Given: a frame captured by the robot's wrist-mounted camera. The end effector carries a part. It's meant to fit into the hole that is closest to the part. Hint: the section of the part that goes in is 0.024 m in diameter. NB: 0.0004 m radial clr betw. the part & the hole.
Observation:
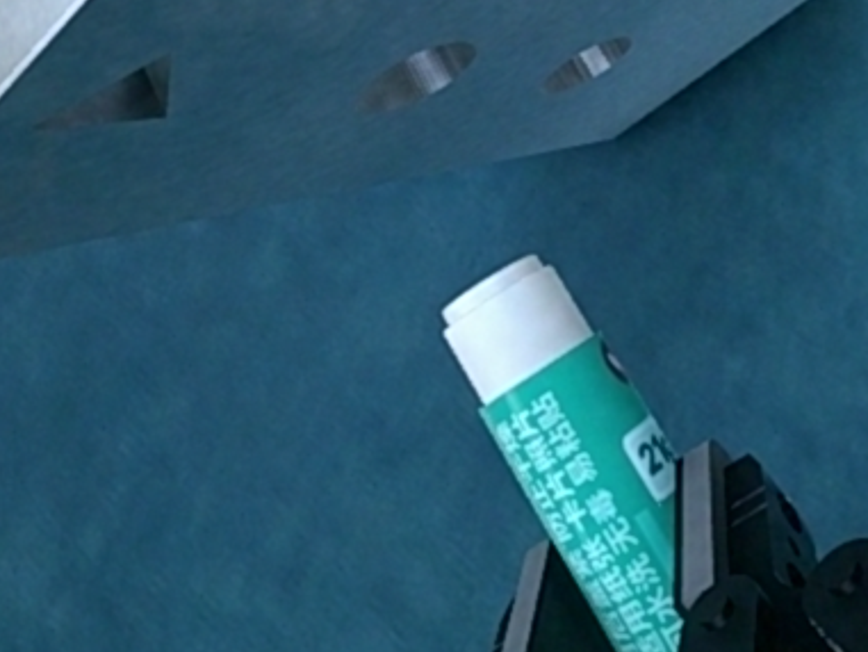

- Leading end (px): (489, 283)
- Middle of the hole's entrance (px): (416, 78)
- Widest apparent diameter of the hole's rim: 135 px
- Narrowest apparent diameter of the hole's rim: 42 px
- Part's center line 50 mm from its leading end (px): (644, 547)
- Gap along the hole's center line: 40.7 mm
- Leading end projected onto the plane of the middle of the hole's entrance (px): (388, 86)
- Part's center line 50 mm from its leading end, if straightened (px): (630, 558)
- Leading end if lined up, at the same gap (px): (517, 271)
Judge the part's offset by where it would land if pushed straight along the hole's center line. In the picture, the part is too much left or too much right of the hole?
Too much left
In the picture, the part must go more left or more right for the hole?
More right
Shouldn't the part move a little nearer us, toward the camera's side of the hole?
No
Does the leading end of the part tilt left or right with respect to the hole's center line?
Left
